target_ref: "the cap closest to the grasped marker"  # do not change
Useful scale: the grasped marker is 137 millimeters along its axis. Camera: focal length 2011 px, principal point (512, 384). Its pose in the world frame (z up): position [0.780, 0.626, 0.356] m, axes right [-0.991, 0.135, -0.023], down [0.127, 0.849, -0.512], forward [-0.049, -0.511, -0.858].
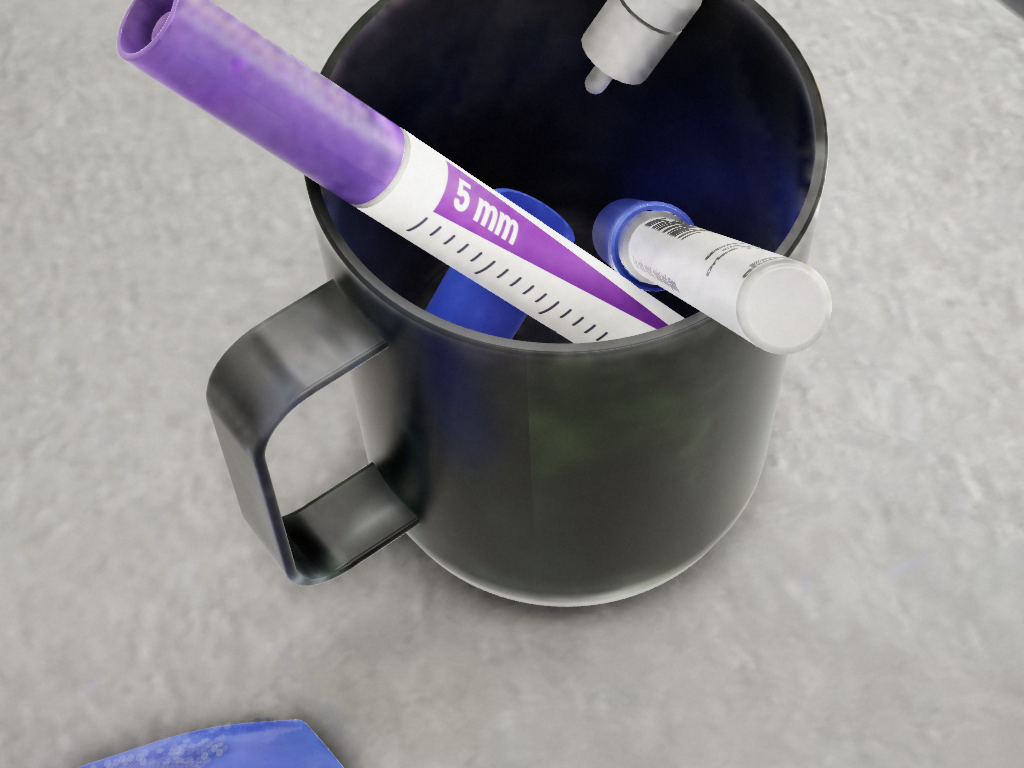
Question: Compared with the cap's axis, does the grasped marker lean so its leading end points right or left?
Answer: Left

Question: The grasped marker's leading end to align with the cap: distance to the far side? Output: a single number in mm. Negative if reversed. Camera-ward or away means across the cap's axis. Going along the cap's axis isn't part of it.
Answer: -3.8

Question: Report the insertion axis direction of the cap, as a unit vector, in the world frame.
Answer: [0.54, 0.37, -0.75]

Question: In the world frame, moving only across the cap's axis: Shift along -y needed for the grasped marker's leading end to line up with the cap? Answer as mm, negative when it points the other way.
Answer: -4.2

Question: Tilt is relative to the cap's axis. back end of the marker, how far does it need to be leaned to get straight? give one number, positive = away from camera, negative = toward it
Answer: +12°

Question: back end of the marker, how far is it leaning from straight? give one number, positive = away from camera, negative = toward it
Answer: -12°

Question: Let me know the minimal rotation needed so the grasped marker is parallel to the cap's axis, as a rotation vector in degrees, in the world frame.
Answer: [10, -2, 6]

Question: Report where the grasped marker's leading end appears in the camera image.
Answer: (590, 91)

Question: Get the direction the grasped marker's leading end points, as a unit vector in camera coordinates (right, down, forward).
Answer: [-0.50, 0.63, 0.60]

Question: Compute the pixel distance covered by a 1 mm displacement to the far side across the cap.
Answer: 2.1

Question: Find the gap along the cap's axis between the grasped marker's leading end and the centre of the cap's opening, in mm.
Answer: 23.4

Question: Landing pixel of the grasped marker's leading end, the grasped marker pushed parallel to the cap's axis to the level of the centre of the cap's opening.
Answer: (524, 201)
